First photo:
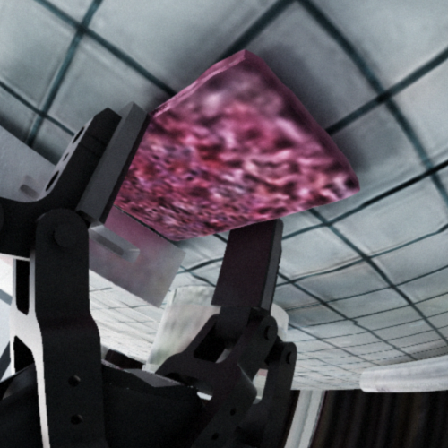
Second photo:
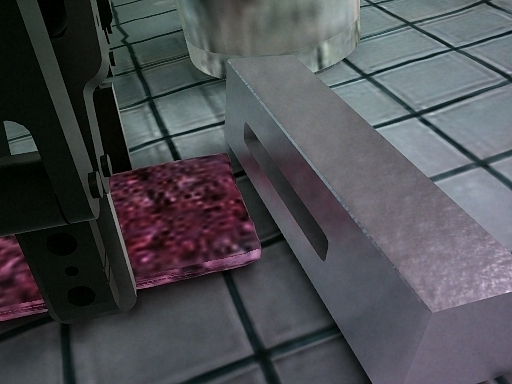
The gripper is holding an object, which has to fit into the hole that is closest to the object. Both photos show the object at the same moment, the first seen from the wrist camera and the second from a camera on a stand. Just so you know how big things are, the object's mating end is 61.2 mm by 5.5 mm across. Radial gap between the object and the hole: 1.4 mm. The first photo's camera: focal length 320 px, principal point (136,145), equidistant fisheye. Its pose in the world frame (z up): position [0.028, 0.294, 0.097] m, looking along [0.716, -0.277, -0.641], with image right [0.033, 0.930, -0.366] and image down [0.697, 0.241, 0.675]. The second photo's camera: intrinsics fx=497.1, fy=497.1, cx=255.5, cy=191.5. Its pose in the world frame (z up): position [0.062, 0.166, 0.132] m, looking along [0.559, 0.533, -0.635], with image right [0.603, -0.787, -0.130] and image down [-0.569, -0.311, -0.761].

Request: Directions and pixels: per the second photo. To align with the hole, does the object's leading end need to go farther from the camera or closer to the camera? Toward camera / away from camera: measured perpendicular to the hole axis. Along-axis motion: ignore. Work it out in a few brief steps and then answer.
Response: The second photo: leading end at (244,197), hole at (278,181)
The first photo: leading end at (127,209), hole at (80,221)
Let g be the gap along the axis, d the offset away from the second photo's camera, and s the offset downward in the second photo
s ≈ 3.2 mm
In the second photo it looks 12.2 mm out along the axis: 0.93 g + 0.36 d = 12.2
In the first photo it looks 21.9 mm out along the axis: 0.24 g + 0.93 d + 0.27 s = 21.9
Solving: g = 4.8 mm, d = 21.4 mm
Final answer: closer
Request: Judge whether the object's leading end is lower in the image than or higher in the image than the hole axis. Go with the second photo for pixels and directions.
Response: lower
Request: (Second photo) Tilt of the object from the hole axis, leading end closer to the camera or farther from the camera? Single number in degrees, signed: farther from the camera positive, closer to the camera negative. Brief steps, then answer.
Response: If it were straight, the object would be seen about 73° from end-on
It's seen about 85° from end-on
Its tail end leans 85 - 73 = 12° farther from the camera, so its leading end points closer to the camera
Final answer: -12
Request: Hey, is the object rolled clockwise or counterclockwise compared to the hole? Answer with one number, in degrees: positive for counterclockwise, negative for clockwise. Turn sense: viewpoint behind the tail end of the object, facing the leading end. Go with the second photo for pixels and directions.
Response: 4
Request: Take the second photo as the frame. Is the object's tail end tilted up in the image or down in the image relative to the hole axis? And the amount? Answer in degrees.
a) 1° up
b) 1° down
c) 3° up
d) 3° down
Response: d
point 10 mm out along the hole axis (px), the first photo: (85,219)
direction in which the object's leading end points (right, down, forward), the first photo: [-0.55, 0.35, 0.76]
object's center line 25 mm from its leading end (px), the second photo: (169,213)
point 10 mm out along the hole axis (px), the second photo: (246,186)
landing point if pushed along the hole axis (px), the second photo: (257,195)
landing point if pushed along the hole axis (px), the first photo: (123,210)
